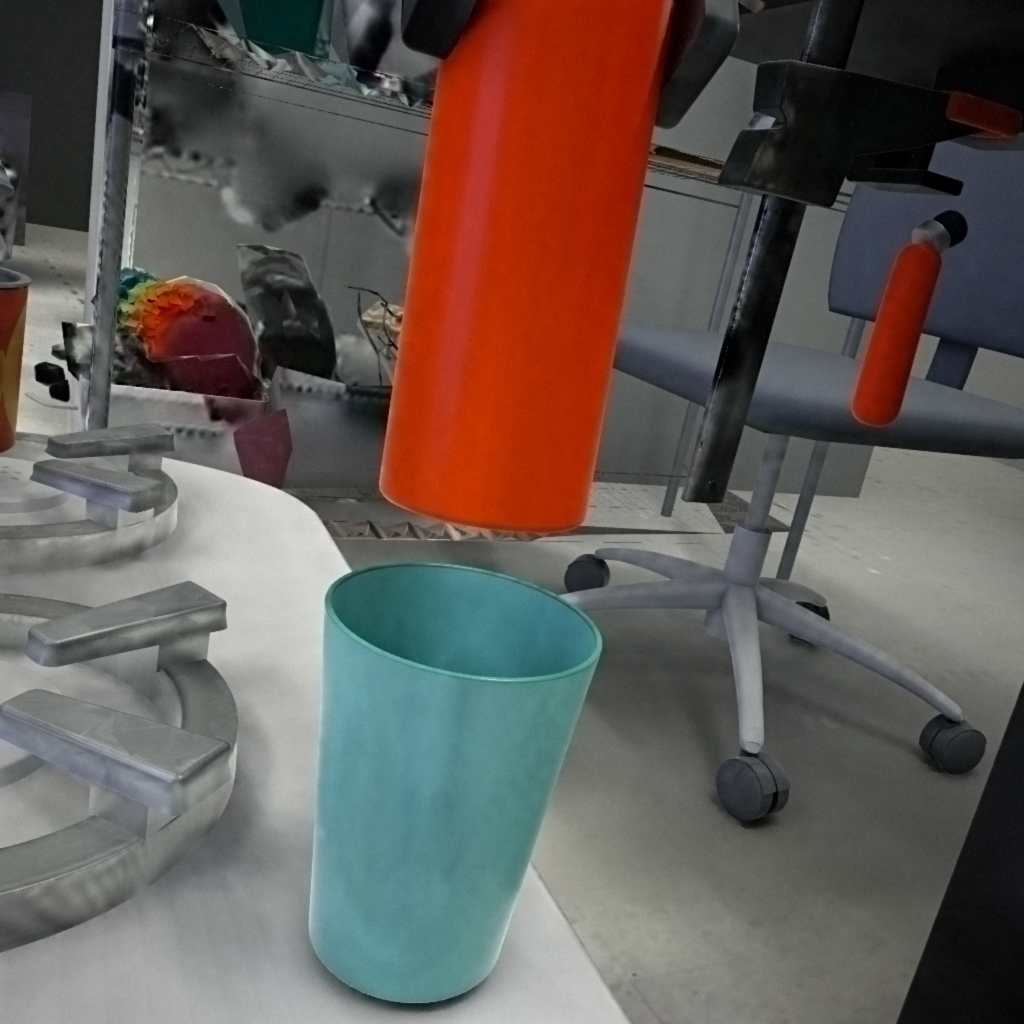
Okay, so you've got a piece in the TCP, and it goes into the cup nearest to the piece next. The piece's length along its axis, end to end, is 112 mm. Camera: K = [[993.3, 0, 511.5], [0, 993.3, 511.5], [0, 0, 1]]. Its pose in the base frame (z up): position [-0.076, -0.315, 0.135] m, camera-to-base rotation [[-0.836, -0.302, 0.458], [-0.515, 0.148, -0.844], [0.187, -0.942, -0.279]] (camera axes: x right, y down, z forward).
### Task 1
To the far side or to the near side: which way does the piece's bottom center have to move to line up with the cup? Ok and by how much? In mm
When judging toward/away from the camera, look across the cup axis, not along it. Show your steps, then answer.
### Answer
Bottom at (482, 506), cup at (465, 614)
Gap along the axis ≈ 19.9 mm
Pushed straight in, it lands at (461, 614)
Its miss has a component of 0.9 px to the near side
Scale that way ≈ 2.22 px/mm
Offset = 0.9 / 2.22 = 0.4 mm
=> 0.4 mm to the far side
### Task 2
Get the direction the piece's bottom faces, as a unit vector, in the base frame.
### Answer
[-0.06, 0.05, -1.00]
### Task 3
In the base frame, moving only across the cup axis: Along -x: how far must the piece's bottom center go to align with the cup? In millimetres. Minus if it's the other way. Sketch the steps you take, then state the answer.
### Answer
Move right ≈ 0.7 mm, along [-0.86, -0.50, 0.00]
Move to the far side ≈ 0.4 mm, along [0.50, -0.86, 0.00]
x: 0.7 × -0.86 + 0.4 × 0.5 = -0.4 mm
=> 0.4
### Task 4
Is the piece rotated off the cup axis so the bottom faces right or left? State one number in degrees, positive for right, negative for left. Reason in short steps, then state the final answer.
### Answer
Bottom at (482, 506)
50 mm back along its center line: (530, 198)
If it were straight, that would be at (540, 199)
The difference has a component of 9.6 px left
At about 6.43 px/mm, that's 9.6 / 6.43 = 1.5 mm
Its tail end leans asin(1.5 / 50) = 2° that way, so its bottom points right
=> 2
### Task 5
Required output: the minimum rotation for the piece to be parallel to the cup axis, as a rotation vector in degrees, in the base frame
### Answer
[-3, -4, 0]
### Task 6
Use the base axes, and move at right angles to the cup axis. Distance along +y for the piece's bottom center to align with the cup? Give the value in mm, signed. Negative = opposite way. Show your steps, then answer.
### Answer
Move right ≈ 0.7 mm, along [-0.86, -0.50, 0.00]
Move to the far side ≈ 0.4 mm, along [0.50, -0.86, 0.00]
y: 0.7 × -0.5 + 0.4 × -0.86 = -0.7 mm
=> -0.7
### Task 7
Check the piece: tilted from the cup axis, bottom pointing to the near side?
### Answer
Yes
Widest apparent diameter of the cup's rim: 268 px
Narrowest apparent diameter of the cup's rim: 104 px
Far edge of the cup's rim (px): (474, 569)
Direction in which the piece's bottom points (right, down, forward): [-0.16, 0.96, 0.21]
